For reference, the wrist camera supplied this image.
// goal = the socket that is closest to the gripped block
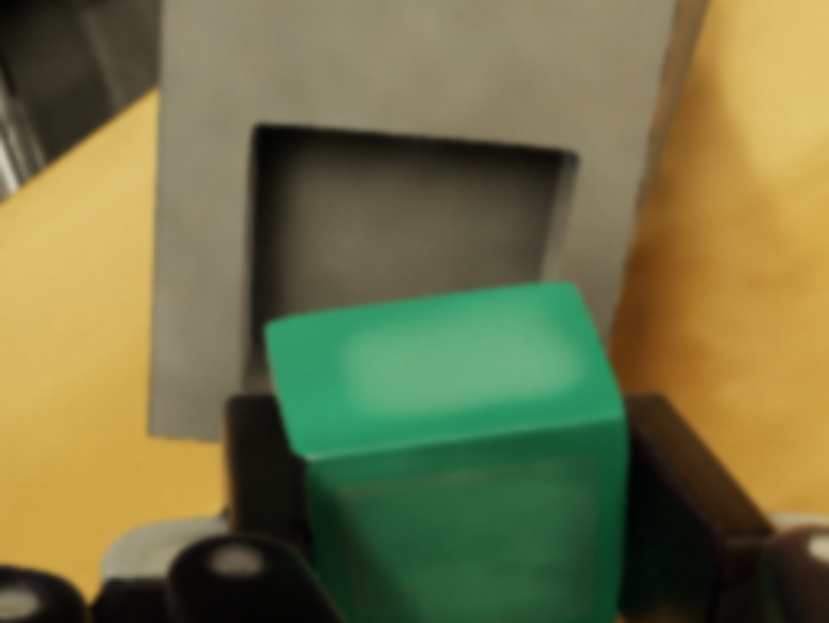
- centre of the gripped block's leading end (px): (425, 406)
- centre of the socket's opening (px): (398, 277)
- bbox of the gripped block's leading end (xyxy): [261, 275, 575, 521]
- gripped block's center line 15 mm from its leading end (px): (443, 495)
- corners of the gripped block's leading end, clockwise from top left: (261, 313), (575, 275), (570, 488), (293, 521)
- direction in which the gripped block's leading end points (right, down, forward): [-0.07, -0.66, 0.75]
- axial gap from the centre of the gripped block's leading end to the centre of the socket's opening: 14 mm
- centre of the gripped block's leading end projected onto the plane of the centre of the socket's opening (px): (424, 354)
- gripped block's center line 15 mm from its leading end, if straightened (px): (427, 471)
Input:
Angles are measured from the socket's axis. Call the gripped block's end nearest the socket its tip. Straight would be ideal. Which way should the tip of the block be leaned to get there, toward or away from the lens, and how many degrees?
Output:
Away from the lens, 13°
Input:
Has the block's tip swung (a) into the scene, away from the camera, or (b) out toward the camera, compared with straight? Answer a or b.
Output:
b
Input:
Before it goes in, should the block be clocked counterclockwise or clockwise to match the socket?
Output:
clockwise
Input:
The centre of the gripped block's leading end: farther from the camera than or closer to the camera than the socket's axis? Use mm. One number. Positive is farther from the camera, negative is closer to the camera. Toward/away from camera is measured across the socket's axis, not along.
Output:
11
